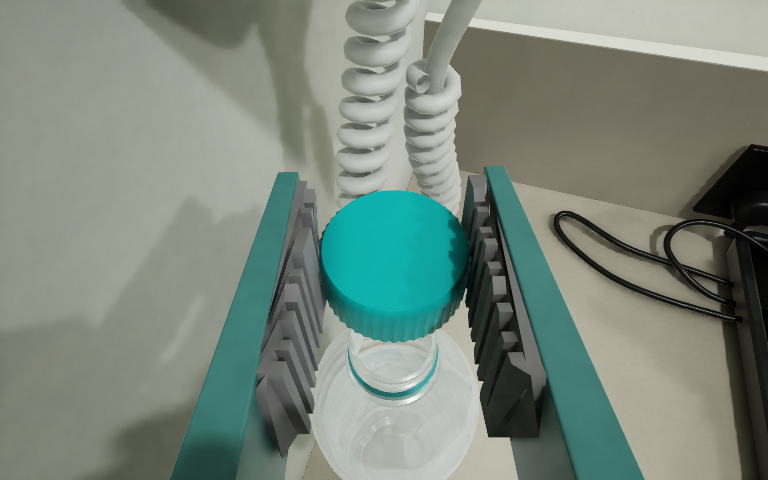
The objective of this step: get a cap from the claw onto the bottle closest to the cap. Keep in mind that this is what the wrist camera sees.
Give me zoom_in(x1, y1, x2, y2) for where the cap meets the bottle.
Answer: zoom_in(280, 170, 540, 430)
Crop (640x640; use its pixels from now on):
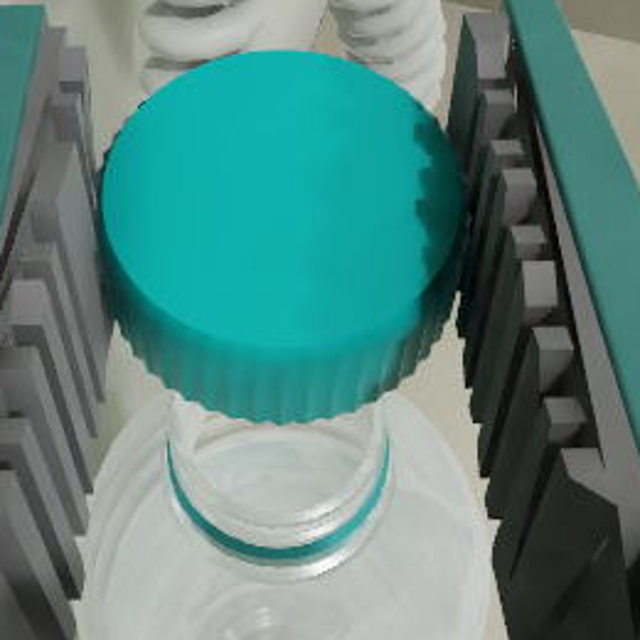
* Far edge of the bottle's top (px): x=276, y=312
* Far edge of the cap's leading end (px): x=279, y=119
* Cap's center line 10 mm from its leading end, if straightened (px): x=280, y=198
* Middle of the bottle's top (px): x=277, y=413
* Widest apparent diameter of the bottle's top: 223 px
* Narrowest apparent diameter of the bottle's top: 208 px
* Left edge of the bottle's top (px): x=166, y=413
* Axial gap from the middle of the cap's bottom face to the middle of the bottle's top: 42.3 mm
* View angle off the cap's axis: 30°
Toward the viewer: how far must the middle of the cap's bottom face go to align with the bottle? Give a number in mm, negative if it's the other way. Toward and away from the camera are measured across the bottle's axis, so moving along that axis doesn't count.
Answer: -1.8
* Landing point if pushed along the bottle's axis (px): x=281, y=426
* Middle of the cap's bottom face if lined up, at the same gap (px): x=274, y=241
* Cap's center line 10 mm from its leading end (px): x=280, y=197
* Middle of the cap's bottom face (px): x=280, y=258
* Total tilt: 1°
